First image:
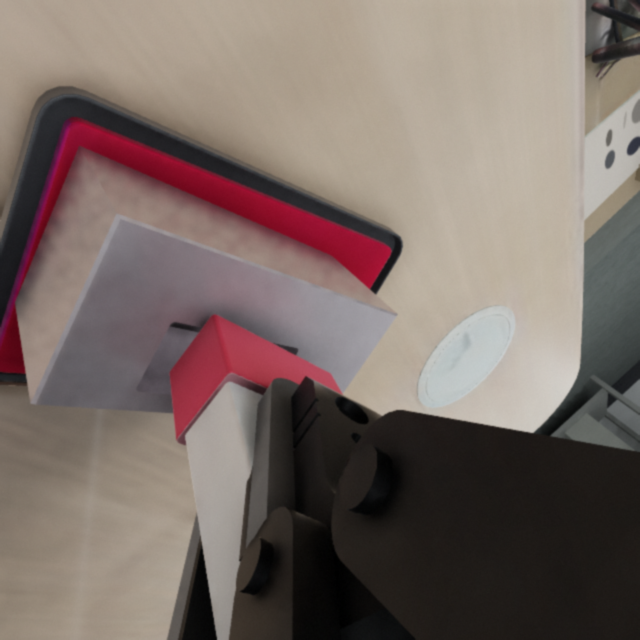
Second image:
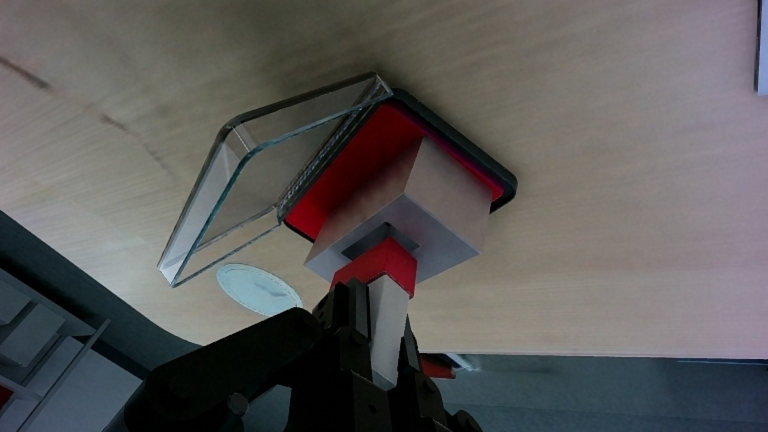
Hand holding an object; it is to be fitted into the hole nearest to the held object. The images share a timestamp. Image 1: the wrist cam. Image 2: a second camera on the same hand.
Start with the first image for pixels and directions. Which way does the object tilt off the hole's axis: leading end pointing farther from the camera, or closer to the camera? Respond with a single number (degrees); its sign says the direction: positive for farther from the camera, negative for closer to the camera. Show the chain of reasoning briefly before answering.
Leading end at (255, 373)
10 mm back along its center line: (265, 399)
If it were straight, that would be at (274, 401)
The difference has a component of 5.1 px closer to the camera
At about 2.66 px/mm, that's 5.1 / 2.66 = 1.9 mm
Its tail end leans asin(1.9 / 10) = 11° that way, so its leading end points farther from the camera
Answer: 11
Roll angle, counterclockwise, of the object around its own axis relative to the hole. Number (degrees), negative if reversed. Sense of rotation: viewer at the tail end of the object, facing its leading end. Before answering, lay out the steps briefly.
Across its leading end, its midline runs from (234, 400) to (278, 345)
Matched to the hole, that would run from (238, 402) to (274, 344)
So it's rolled about 7° clockwise
Answer: -7
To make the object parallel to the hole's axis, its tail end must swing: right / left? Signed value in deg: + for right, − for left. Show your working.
Leading end at (255, 373)
10 mm back along its center line: (265, 399)
If it were straight, that would be at (274, 401)
The difference has a component of 7.0 px left
At about 4.45 px/mm, that's 7.0 / 4.45 = 1.6 mm
Its tail end leans asin(1.6 / 10) = 9° that way, so its leading end points right
Answer: 9
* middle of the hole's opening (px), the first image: (224, 368)
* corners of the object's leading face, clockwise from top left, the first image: (213, 312), (332, 373), (290, 423), (167, 373)
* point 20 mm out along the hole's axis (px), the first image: (259, 424)
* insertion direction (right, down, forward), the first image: [-0.51, -0.56, 0.66]
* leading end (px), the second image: (375, 267)
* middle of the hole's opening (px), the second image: (378, 249)
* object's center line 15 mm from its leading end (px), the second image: (370, 290)
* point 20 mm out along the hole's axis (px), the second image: (365, 285)
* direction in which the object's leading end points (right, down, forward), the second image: [0.13, -0.58, 0.80]
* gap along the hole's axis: 5.9 mm
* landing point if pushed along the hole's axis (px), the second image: (378, 257)
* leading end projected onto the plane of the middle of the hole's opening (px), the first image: (246, 359)
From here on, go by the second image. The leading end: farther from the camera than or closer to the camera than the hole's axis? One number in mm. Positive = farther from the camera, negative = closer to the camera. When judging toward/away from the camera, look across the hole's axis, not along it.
5.6
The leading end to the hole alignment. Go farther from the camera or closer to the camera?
closer
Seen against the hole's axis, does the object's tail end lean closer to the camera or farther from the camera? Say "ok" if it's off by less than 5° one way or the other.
closer
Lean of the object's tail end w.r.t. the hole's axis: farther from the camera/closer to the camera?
closer
